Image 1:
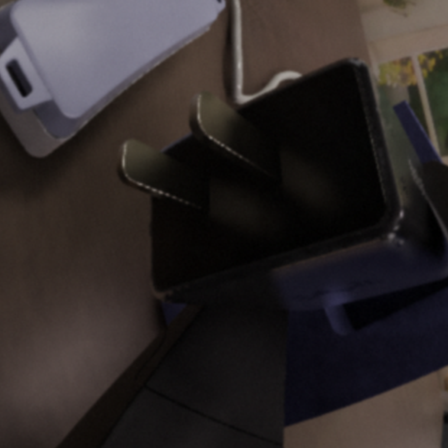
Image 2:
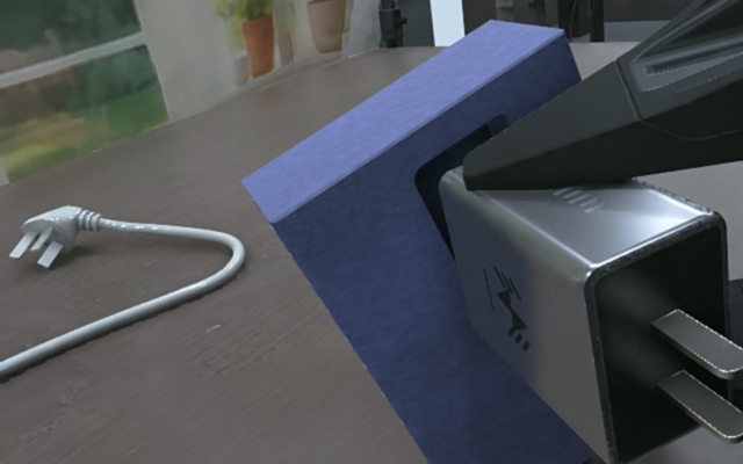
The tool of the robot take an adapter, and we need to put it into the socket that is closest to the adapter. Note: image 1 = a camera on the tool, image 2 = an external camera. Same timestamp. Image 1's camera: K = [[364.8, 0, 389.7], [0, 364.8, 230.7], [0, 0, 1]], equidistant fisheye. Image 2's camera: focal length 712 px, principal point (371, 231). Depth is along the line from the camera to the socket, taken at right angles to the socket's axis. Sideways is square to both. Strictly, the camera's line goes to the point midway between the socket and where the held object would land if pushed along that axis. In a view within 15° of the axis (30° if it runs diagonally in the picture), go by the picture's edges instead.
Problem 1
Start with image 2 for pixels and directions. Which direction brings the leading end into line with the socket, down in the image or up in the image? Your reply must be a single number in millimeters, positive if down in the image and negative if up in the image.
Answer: -3.0
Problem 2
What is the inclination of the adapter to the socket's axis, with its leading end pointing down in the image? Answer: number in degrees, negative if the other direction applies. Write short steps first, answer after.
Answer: Leading end at (506, 237)
50 mm back along its center line: (658, 344)
If it were straight, that would be at (662, 337)
The difference has a component of 7.6 px down in the image
At about 6.05 px/mm, that's 7.6 / 6.05 = 1.3 mm
Its rear end leans asin(1.3 / 50) = 1° that way, so its leading end points up in the image
=> -1
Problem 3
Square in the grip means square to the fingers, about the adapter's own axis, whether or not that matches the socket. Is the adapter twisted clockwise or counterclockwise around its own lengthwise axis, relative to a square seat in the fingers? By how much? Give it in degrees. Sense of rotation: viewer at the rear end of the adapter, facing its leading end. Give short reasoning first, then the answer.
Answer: Across its leading end, its midline runs from (454, 260) to (557, 215)
Square in the fingers, that would run from (455, 264) to (556, 210)
So it's rolled about 5° clockwise
=> clockwise, 5°
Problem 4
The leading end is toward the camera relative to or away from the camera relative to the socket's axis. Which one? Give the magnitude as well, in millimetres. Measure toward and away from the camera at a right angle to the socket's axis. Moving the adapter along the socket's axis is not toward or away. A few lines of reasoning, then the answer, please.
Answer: Image 2: leading end at (506, 237), socket at (494, 214)
Image 1: leading end at (365, 245), socket at (381, 265)
Let g be the gap along the axis, d the offset away from image 2's camera, and s the offset downward in image 2
s ≈ 3.0 mm
In image 2 it looks 5.2 mm out along the axis: 0.58 g + 0.81 d - 0.01 s = 5.2
In image 1 it looks -3.3 mm across the axis (down is positive): 0.96 d - 0.26 s = -3.3
Solving: g = 12.7 mm, d = -2.6 mm
=> toward, 2.6 mm
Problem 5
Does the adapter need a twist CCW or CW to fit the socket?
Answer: It needs a 12° twist CCW.
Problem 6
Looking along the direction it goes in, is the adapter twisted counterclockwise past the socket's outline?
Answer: No.
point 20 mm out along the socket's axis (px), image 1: (358, 256)
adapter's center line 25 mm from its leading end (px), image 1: (323, 224)
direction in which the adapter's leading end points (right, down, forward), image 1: [0.27, 0.21, 0.94]
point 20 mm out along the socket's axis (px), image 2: (539, 241)
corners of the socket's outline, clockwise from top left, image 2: (409, 174), (508, 107), (568, 249), (480, 310)
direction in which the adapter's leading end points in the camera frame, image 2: [-0.34, -0.35, 0.87]
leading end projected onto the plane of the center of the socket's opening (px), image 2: (479, 219)
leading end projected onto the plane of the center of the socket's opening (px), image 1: (378, 252)
